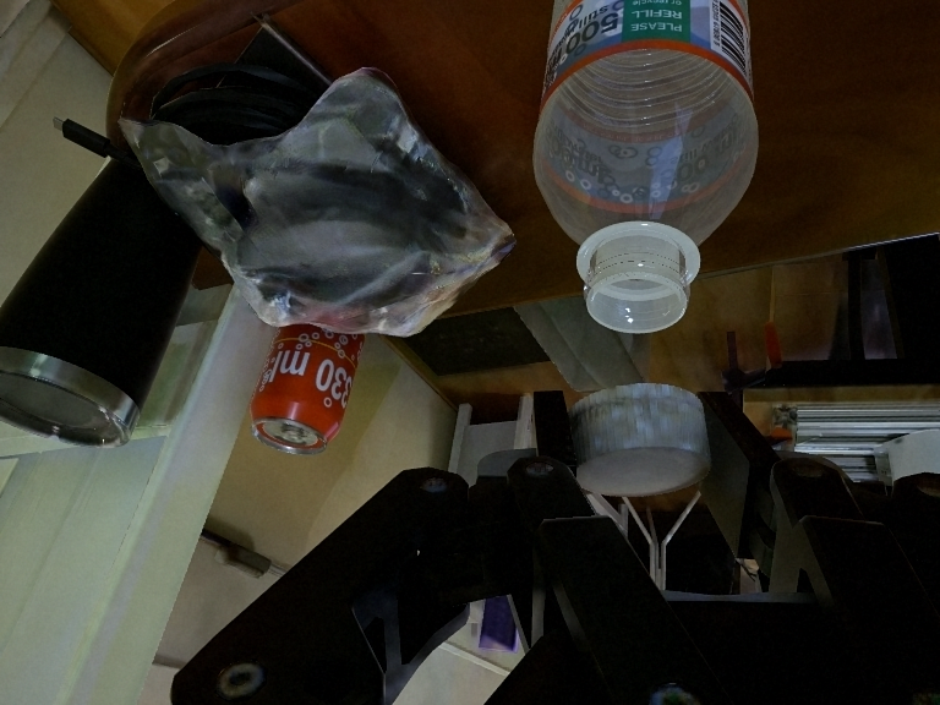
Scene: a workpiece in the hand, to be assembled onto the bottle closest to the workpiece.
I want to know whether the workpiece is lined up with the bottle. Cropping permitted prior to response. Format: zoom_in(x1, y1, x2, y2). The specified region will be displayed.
zoom_in(460, 210, 830, 580)
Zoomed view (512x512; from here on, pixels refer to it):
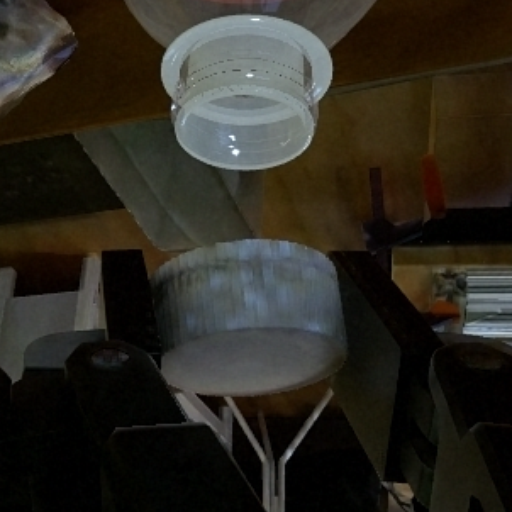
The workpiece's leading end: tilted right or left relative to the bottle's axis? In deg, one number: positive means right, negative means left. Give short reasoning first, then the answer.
Leading end at [239, 281]
10 mm back along its center line: [247, 338]
If it were straight, that would be at [237, 337]
The difference has a component of 9.6 px right
At about 6.46 px/mm, that's 9.6 / 6.46 = 1.5 mm
Its tail end leans asin(1.5 / 10) = 9° that way, so its leading end points left
Answer: -9
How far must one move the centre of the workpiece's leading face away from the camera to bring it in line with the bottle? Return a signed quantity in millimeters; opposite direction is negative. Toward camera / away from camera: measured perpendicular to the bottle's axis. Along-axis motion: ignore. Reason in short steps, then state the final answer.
Leading end at [239, 281], bottle at [243, 133]
Gap along the axis ≈ 33.0 mm
Pushed straight on, it lands at [245, 120]
Its miss has a component of 13.0 px closer to the camera
Scale that way ≈ 3.24 px/mm
Offset = 13.0 / 3.24 = 4.0 mm
Answer: 4.0
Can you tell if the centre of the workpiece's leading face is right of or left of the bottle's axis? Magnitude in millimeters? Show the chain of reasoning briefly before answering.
Leading end at [239, 281], bottle at [243, 133]
Gap along the axis ≈ 33.0 mm
Pushed straight on, it lands at [245, 120]
Its miss has a component of 1.9 px right
Scale that way ≈ 5.6 px/mm
Offset = 1.9 / 5.6 = 0.3 mm
Answer: right, 0.3 mm
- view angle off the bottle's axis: 54°
